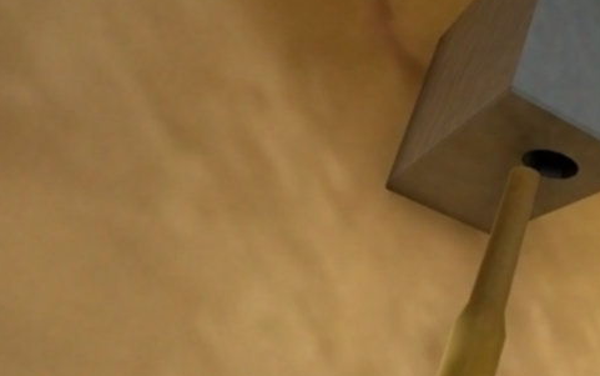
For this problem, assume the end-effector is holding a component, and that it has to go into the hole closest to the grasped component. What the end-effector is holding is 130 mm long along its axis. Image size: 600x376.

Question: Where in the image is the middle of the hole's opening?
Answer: (549, 164)

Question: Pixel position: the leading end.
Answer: (525, 172)

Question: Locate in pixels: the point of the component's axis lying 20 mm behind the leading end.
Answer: (478, 333)

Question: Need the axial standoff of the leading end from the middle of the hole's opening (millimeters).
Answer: 1.8 mm

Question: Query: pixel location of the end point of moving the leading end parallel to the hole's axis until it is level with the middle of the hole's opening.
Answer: (529, 159)

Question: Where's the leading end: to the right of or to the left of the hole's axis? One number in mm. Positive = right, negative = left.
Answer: -2.6

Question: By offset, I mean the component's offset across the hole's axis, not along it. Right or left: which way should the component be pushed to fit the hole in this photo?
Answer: It should be pushed to the right.

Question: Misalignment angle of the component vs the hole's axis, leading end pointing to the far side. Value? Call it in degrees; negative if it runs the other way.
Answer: -4.8

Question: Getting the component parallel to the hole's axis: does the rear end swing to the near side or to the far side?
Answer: near side
